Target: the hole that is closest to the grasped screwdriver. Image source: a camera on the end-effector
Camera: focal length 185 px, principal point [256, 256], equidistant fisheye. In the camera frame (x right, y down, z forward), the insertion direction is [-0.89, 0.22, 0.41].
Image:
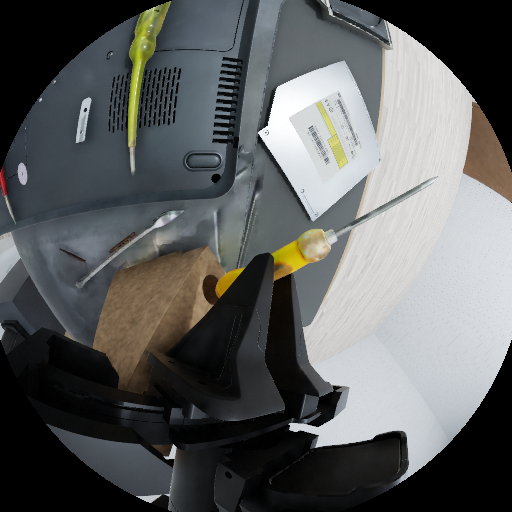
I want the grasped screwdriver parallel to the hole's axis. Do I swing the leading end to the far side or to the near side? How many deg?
7° to the near side
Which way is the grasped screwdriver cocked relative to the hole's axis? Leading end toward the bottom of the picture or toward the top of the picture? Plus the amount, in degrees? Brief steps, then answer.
Leading end at [221, 292]
50 mm back along its center line: [279, 264]
If it were straight, that would be at [288, 281]
The difference has a component of 18.7 px toward the top of the picture
At about 1.69 px/mm, that's 18.7 / 1.69 = 11.1 mm
Its back end leans asin(11.1 / 50) = 13° that way, so its leading end points toward the bottom of the picture
=> 13° down
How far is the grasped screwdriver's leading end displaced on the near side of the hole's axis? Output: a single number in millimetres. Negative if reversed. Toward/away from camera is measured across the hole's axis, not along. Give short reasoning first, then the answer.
Leading end at [221, 292], hole at [212, 289]
Gap along the axis ≈ 6.9 mm
Pushed straight in, it lands at [214, 293]
Its miss has a component of 0.5 px to the far side
Scale that way ≈ 0.85 px/mm
Offset = 0.5 / 0.85 = 0.6 mm
=> -0.6
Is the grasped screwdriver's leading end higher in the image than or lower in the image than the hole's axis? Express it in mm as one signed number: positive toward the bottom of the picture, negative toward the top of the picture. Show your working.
Leading end at [221, 292], hole at [212, 289]
Gap along the axis ≈ 6.9 mm
Pushed straight in, it lands at [214, 293]
Its miss has a component of 4.4 px toward the bottom of the picture
Scale that way ≈ 1.35 px/mm
Offset = 4.4 / 1.35 = 3.3 mm
=> 3.3
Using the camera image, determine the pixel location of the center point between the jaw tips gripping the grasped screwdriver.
[272, 262]
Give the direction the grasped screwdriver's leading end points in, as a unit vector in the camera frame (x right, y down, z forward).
[-0.77, 0.44, 0.47]
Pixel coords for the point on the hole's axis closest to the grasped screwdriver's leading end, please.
[220, 288]
